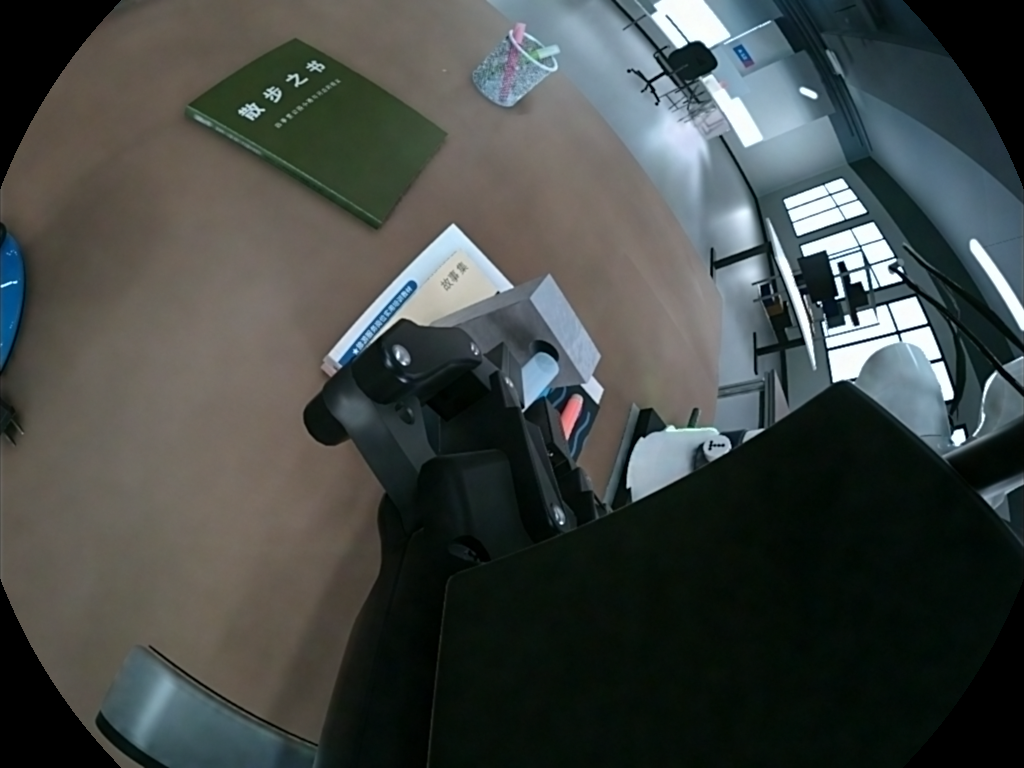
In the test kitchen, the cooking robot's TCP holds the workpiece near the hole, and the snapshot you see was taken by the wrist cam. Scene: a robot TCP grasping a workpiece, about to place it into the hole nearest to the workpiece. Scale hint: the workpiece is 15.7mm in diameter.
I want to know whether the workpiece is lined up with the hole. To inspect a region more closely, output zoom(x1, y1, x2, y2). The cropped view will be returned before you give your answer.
zoom(500, 310, 600, 410)
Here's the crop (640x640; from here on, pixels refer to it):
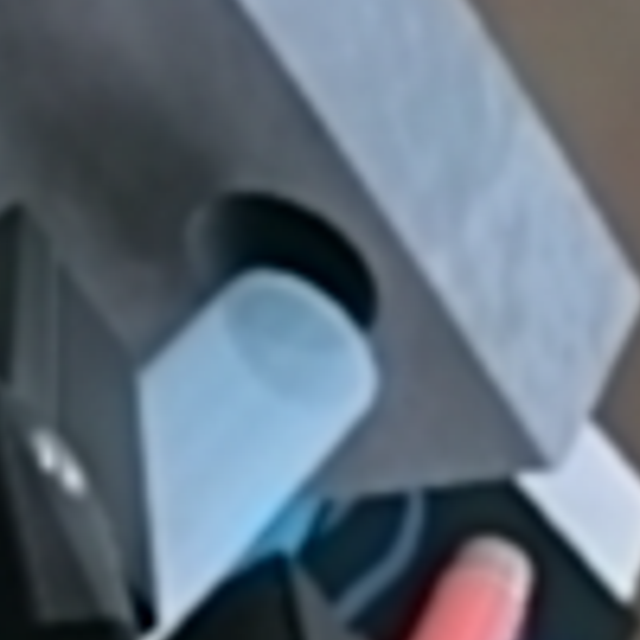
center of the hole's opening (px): (281, 273)
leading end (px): (297, 346)
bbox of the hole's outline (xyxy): [186, 191, 378, 351]
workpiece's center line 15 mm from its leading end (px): (194, 457)
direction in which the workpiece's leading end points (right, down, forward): [0.61, -0.62, 0.50]
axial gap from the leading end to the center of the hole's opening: 2.0 mm
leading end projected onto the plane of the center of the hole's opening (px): (307, 330)
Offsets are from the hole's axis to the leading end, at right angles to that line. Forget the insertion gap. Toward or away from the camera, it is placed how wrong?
Too far away from the camera
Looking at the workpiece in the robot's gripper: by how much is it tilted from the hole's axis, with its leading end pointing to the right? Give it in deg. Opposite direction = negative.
+9
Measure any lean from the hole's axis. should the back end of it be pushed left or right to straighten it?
right
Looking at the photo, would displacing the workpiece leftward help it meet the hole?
Yes
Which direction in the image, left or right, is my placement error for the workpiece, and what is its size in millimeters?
Right, 4.4 mm
